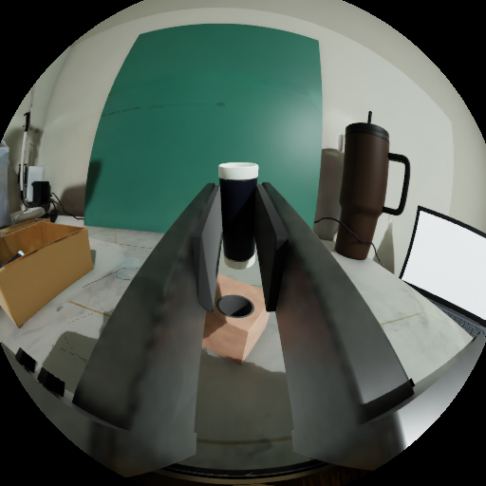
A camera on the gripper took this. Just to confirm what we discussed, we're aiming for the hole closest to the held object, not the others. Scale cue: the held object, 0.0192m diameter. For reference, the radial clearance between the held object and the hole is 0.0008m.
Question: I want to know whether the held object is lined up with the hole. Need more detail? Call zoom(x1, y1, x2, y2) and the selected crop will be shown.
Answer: zoom(110, 130, 330, 350)
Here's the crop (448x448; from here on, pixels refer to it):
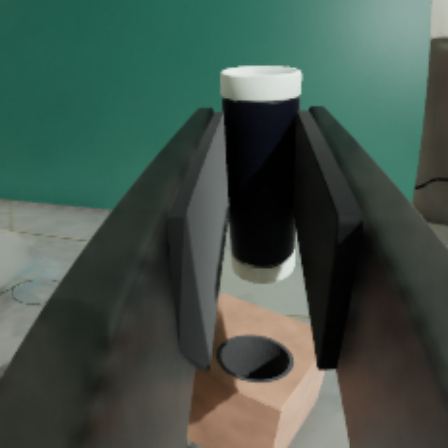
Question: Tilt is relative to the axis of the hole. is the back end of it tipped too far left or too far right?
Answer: left
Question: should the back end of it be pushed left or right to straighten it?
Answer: right
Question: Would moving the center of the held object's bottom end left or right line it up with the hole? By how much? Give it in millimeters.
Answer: 1.4 mm right
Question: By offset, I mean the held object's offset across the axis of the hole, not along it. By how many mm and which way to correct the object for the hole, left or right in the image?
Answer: 1.4 mm right
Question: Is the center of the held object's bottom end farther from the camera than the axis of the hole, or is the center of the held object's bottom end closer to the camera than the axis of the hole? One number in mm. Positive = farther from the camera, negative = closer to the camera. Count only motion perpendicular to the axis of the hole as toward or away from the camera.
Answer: 13.8
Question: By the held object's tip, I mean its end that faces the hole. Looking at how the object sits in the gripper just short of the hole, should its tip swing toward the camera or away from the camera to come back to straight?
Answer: Its tip should swing 14° toward the camera.
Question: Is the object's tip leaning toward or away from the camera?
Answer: It's leaning away from the camera.
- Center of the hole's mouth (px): (255,356)
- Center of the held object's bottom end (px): (263,264)
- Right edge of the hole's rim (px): (289,361)
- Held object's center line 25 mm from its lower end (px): (262,190)
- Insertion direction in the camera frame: [-0.13, 0.94, 0.31]
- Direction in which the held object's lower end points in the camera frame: [0.00, 0.85, 0.53]
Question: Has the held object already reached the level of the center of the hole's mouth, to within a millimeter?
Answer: No
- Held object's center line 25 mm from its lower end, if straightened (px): (273,183)
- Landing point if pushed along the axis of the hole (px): (254,331)
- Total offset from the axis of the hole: 13.9 mm
